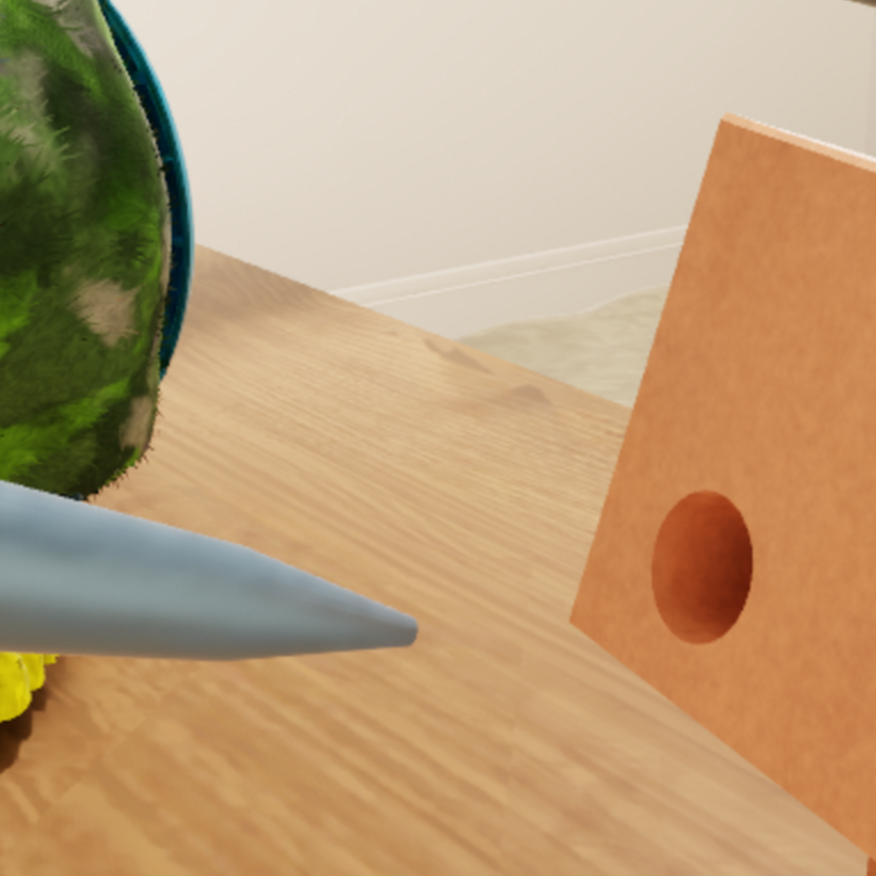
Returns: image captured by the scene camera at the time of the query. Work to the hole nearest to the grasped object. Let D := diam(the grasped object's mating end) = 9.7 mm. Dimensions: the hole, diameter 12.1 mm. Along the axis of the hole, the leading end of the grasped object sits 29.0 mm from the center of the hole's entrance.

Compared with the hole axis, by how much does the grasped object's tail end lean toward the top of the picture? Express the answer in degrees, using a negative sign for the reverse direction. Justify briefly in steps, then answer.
Leading end at [409, 631]
20 mm back along its center line: [117, 586]
If it were straight, that would be at [109, 621]
The difference has a component of 35.3 px toward the top of the picture
At about 17.39 px/mm, that's 35.3 / 17.39 = 2.0 mm
Its tail end leans asin(2.0 / 20) = 6° that way, so its leading end points toward the bottom of the picture
Answer: 6

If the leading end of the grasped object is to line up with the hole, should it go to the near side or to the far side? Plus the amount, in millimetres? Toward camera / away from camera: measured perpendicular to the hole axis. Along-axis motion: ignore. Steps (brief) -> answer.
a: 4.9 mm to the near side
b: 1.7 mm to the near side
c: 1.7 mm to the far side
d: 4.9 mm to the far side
Leading end at [409, 631], hole at [700, 567]
Gap along the axis ≈ 29.0 mm
Pushed straight in, it lands at [738, 642]
Its miss has a component of 41.6 px to the near side
Scale that way ≈ 8.54 px/mm
Offset = 41.6 / 8.54 = 4.9 mm
Answer: d

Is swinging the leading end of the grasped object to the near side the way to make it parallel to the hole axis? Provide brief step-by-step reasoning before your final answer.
If it were straight, the grasped object would be seen about 59° from end-on
It's seen about 57° from end-on
Its tail end leans 59 - 57 = 2° to the near side, so its leading end points to the far side
Answer: Yes

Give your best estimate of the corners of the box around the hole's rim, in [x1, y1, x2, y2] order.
[651, 489, 753, 645]

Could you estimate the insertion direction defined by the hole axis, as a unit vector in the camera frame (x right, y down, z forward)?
[0.75, 0.07, 0.65]

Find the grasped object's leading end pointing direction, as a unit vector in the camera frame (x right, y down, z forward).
[0.73, 0.17, 0.67]
